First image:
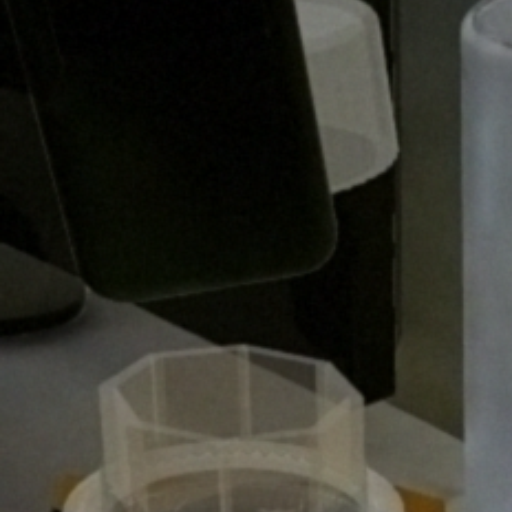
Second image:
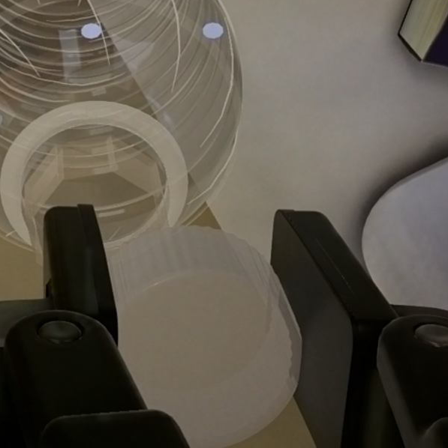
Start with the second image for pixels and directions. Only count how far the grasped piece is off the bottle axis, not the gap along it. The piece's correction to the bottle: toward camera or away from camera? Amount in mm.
Toward camera, 5 mm.
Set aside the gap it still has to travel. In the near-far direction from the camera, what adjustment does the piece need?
Move it nearer the camera.
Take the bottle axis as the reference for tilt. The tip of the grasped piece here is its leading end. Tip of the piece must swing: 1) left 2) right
2
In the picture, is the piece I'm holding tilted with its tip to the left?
Yes
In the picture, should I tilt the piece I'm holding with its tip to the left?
No
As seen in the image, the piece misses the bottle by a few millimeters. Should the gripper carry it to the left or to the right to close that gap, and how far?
To the left, 11 mm
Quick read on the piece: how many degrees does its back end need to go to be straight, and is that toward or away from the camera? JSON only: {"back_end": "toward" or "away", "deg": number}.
{"back_end": "away", "deg": 7}
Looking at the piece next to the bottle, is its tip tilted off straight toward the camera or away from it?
Its tip is tilted off away from the camera.
